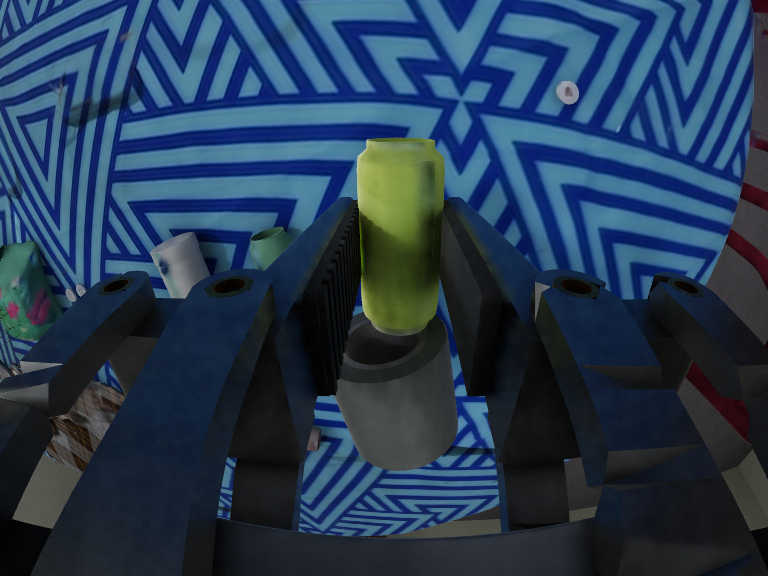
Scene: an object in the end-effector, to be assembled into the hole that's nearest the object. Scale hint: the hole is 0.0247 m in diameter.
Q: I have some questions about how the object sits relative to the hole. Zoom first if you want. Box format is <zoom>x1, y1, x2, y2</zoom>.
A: <zoom>270, 80, 590, 400</zoom>
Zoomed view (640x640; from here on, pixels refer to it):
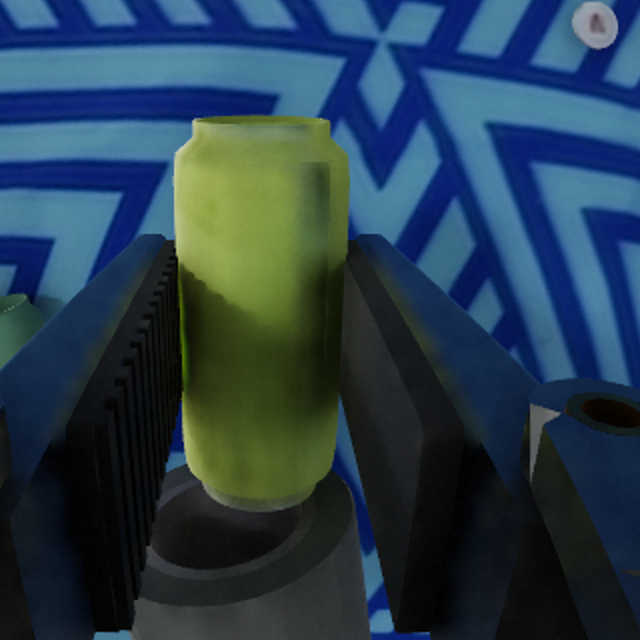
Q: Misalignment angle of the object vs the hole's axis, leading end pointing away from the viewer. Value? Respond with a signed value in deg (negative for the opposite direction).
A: +1
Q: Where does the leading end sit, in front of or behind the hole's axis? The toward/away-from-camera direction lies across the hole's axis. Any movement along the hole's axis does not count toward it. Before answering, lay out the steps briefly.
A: Leading end at [259, 479], hole at [224, 518]
Gap along the axis ≈ 2.7 mm
Pushed straight in, it lands at [262, 492]
Its miss has a component of 16.2 px away from the viewer
Scale that way ≈ 3.48 px/mm
Offset = 16.2 / 3.48 = 4.7 mm
Answer: Behind
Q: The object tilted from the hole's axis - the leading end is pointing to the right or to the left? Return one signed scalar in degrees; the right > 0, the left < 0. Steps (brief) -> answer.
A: Leading end at [259, 479]
50 mm back along its center line: [261, 163]
If it were straight, that would be at [191, 170]
The difference has a component of 69.6 px to the right
At about 7.38 px/mm, that's 69.6 / 7.38 = 9.4 mm
Its tail end leans asin(9.4 / 50) = 11° that way, so its leading end points to the left
Answer: -11
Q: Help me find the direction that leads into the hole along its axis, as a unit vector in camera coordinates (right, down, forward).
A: [0.20, 0.87, 0.45]
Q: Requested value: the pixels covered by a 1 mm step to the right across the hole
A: 6.3
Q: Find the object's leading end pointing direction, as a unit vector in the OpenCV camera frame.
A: [0.01, 0.89, 0.47]
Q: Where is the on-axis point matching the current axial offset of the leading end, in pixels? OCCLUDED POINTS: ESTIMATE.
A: [220, 504]
